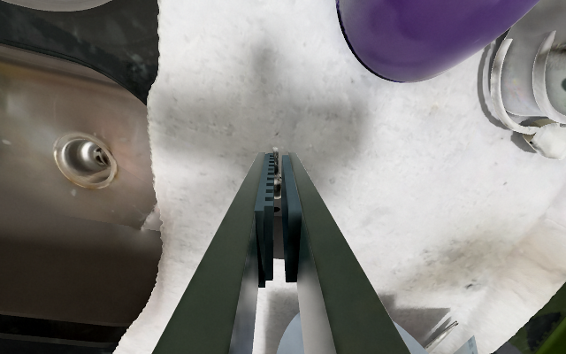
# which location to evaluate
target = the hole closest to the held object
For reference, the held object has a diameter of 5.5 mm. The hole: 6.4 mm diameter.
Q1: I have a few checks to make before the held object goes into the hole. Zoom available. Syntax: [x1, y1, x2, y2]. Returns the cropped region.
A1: [210, 120, 340, 250]
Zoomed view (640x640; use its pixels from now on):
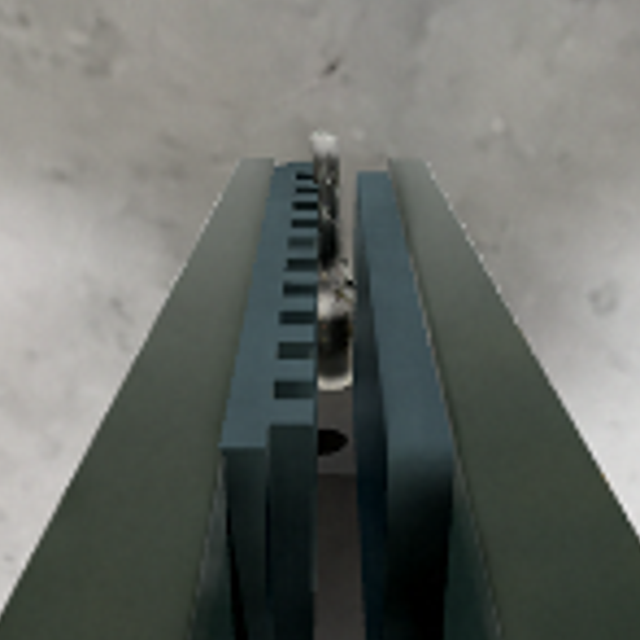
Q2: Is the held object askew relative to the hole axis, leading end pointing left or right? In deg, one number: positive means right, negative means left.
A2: -1
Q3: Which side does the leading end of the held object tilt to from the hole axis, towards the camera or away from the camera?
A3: Away
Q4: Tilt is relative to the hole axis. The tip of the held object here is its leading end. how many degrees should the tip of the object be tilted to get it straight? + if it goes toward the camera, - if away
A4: +20°
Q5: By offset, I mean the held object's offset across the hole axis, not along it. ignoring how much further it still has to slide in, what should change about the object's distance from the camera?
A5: make it farther
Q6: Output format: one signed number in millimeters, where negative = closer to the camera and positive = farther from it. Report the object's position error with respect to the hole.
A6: -7.0
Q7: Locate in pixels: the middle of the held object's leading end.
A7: [330, 375]
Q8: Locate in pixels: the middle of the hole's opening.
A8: [319, 441]
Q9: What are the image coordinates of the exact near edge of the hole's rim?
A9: [319, 455]
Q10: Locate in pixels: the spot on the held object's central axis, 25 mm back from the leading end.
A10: [325, 153]
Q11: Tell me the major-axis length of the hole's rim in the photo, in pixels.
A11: 58 px
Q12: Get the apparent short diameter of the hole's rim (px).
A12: 28 px
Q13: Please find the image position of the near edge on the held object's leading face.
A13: [332, 395]
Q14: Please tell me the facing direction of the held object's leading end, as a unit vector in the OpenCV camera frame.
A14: [0.00, 0.79, 0.61]
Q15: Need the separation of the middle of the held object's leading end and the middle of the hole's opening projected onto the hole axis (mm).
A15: 10.9 mm
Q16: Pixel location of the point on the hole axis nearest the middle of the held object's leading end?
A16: [313, 350]
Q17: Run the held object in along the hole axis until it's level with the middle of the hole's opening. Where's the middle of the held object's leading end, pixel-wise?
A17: [335, 472]
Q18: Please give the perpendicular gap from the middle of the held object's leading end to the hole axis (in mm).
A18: 7.2 mm
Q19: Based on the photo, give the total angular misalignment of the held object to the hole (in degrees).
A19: 20°
